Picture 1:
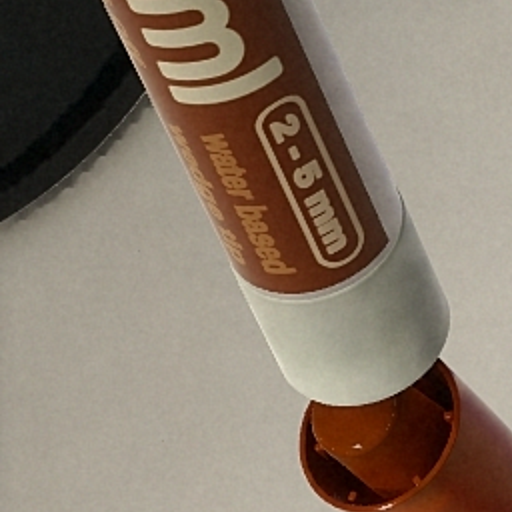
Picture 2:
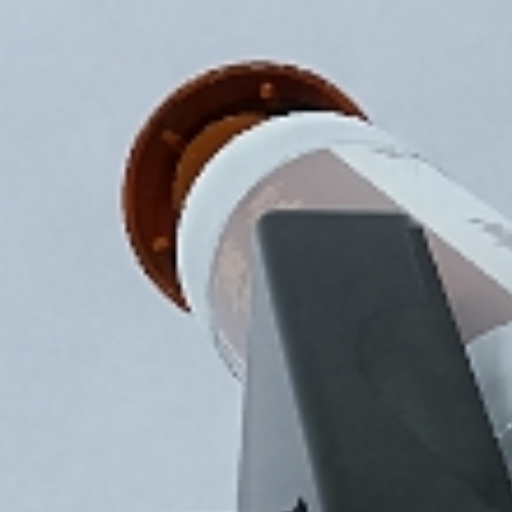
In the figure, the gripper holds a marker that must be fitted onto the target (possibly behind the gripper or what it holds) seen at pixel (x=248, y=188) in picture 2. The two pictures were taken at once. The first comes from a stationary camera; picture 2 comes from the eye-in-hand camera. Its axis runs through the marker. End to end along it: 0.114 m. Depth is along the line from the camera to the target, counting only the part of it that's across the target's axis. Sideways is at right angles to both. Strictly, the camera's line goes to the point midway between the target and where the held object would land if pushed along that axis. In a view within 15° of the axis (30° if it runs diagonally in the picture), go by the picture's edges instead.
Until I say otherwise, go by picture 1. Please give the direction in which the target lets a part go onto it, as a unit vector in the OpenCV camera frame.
[0.41, 0.37, 0.83]
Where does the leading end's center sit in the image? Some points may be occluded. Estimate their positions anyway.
(365, 336)
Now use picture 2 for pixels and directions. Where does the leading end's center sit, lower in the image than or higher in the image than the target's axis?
lower
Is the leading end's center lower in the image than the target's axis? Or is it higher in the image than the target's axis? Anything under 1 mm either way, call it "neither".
lower
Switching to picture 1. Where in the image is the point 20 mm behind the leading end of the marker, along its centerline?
(304, 205)
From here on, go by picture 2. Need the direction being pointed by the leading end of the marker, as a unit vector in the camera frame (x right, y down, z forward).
[-0.06, -0.17, 0.98]
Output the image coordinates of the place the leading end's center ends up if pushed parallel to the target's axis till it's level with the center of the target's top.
(317, 252)
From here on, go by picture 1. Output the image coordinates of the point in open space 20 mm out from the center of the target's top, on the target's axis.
(250, 330)
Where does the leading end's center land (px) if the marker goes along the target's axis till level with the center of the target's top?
(386, 352)
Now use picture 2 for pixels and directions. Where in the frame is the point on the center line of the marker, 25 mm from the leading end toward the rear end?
(372, 307)
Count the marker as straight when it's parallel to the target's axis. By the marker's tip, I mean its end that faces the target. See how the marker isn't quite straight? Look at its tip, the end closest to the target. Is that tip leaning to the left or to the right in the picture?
Left
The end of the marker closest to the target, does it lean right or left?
It leans left.
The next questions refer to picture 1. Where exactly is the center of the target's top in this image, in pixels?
(352, 406)
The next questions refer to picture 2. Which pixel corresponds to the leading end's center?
(311, 247)
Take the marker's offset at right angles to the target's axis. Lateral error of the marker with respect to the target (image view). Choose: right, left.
Right
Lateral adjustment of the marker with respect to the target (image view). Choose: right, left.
Left
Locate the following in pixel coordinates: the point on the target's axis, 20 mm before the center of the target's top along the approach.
(213, 156)
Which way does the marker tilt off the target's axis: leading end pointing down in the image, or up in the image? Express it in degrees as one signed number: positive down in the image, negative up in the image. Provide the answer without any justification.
-12.7
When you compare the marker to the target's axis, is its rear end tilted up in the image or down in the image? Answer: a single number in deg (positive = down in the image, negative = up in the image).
12.7
